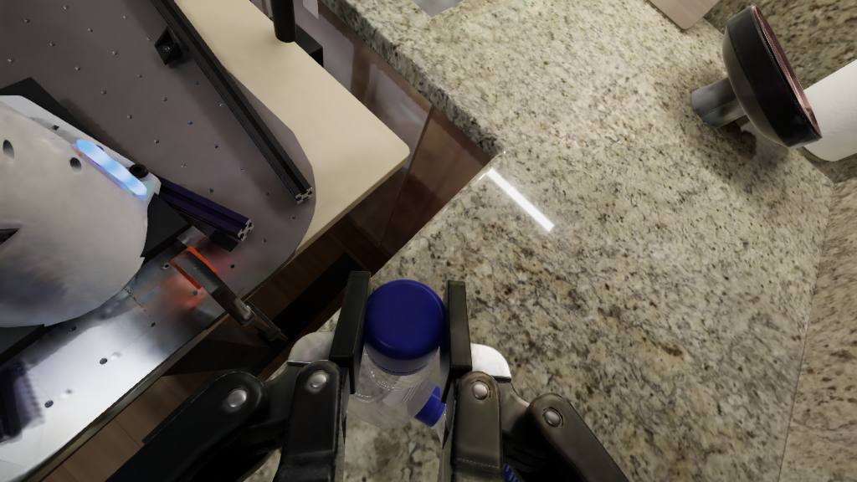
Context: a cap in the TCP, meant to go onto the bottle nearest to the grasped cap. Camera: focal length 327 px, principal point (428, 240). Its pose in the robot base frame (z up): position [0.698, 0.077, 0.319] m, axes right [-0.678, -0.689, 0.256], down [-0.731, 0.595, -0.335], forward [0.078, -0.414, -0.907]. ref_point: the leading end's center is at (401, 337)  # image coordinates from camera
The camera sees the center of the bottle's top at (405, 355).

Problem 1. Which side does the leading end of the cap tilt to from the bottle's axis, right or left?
Right
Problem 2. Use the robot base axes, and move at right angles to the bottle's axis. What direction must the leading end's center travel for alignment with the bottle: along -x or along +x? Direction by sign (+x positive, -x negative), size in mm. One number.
-7
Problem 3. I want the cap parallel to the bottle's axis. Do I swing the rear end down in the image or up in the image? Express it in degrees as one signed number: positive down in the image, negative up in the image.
17
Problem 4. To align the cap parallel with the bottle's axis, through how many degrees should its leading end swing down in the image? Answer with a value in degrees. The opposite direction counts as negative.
-17
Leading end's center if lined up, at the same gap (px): (409, 354)
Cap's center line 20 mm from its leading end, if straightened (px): (412, 333)
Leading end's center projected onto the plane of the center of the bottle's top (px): (398, 338)
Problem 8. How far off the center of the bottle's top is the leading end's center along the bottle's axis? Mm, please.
Hard to tell when looking along the axis: about 6 to 21 mm. A look from the side would settle it.
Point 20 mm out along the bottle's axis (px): (416, 354)
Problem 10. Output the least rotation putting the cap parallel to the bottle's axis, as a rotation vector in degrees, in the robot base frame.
[-7, -18, 0]
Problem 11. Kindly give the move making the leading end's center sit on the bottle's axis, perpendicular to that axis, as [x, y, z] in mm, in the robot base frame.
[-7.0, 2.3, 0.0]
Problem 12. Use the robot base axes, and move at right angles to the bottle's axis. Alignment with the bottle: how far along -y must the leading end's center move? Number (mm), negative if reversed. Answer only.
-2
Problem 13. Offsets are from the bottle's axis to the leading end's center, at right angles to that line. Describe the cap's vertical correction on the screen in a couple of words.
Move it down
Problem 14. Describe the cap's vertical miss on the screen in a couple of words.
Too far up
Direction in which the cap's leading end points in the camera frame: [-0.12, 0.61, 0.78]
